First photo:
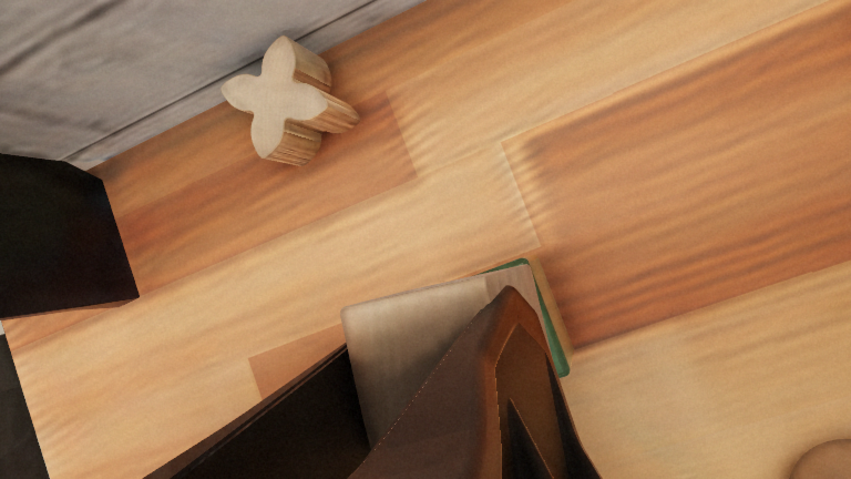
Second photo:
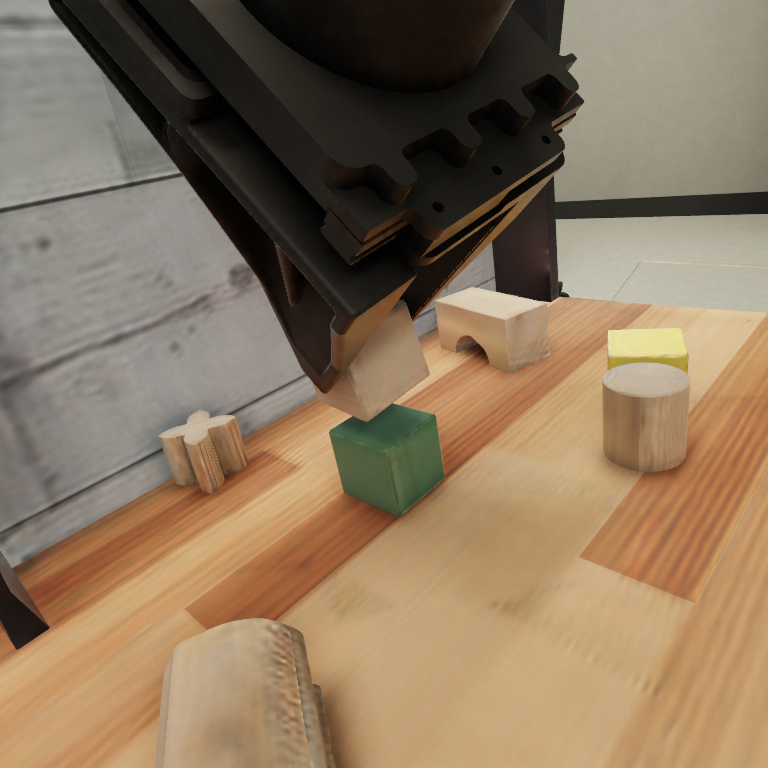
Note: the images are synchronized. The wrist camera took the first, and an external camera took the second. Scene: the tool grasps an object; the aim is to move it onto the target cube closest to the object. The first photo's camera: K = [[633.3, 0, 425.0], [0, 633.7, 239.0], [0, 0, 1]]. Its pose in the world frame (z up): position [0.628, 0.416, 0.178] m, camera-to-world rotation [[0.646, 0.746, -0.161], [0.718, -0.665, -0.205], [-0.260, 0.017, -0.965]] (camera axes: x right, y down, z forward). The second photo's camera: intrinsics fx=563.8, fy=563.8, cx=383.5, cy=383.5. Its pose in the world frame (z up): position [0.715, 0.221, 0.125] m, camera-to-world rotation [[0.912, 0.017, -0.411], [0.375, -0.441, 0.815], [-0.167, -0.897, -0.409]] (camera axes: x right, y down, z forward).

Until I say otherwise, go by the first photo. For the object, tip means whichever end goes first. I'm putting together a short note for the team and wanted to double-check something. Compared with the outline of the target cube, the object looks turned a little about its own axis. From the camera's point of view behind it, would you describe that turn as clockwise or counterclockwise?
Clockwise

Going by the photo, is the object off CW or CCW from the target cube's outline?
It's off 8° CW.

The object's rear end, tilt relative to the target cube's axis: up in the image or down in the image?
Down

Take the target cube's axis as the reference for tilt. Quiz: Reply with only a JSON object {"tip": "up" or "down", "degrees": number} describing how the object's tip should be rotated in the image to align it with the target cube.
{"tip": "down", "degrees": 2}

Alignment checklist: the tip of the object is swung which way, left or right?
right

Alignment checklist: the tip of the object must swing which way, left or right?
left
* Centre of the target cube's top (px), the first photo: (492, 335)
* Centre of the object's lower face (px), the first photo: (481, 343)
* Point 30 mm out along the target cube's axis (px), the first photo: (467, 360)
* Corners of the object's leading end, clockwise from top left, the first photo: (407, 290), (530, 263), (563, 401), (436, 416)
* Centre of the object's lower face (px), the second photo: (374, 389)
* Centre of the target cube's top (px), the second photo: (381, 421)
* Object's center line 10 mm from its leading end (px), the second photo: (365, 365)
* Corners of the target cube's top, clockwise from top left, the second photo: (326, 430), (379, 397), (437, 413), (384, 450)
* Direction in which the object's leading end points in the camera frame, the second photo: [0.30, 0.82, 0.48]
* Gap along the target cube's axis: 13.1 mm
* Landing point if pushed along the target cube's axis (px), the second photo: (380, 421)
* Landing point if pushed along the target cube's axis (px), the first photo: (491, 333)
